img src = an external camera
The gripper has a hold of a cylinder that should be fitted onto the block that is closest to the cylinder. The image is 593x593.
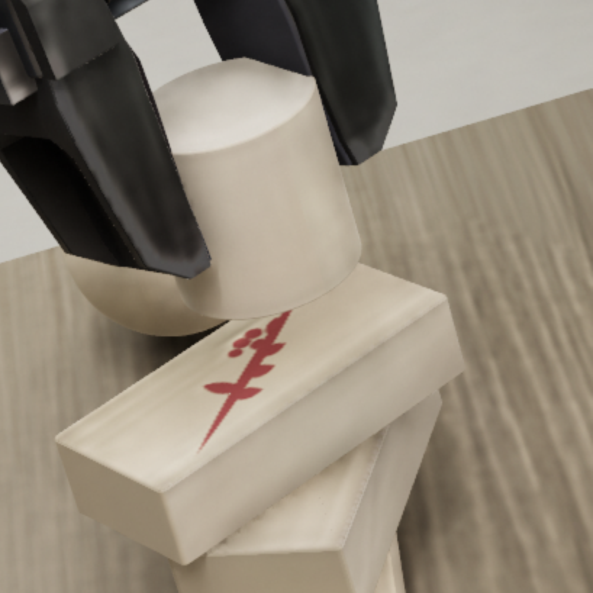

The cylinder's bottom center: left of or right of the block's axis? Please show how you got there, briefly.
Bottom at [270, 269], block at [250, 365]
Gap along the axis ≈ 20.4 mm
Pushed straight on, it lands at [302, 378]
Its miss has a component of 45.6 px right
Scale that way ≈ 6.31 px/mm
Offset = 45.6 / 6.31 = 7.2 mm
Answer: right
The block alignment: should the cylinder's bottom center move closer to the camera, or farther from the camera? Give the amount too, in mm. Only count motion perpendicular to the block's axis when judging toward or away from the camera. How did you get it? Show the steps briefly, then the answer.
Bottom at [270, 269], block at [250, 365]
Gap along the axis ≈ 20.4 mm
Pushed straight on, it lands at [302, 378]
Its miss has a component of 27.1 px closer to the camera
Scale that way ≈ 3.21 px/mm
Offset = 27.1 / 3.21 = 8.4 mm
Answer: farther, 8.4 mm
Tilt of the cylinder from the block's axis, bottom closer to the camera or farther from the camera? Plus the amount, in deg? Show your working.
If it were straight, the cylinder would be seen about 61° from end-on
It's seen about 62° from end-on
Its top leans 62 - 61 = 1° farther from the camera, so its bottom points closer to the camera
Answer: closer, 1°
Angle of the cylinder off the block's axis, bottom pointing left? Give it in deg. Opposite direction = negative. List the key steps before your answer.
Bottom at [270, 269]
20 mm back along its center line: [237, 158]
If it were straight, that would be at [238, 158]
The difference has a component of 0.5 px left
At about 6.6 px/mm, that's 0.5 / 6.6 = 0.1 mm
Its top leans asin(0.1 / 20) = 0° that way
Answer: 0
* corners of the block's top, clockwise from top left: [50, 437], [333, 250], [449, 293], [160, 491]
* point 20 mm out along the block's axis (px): [219, 259]
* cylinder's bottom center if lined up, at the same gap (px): [218, 257]
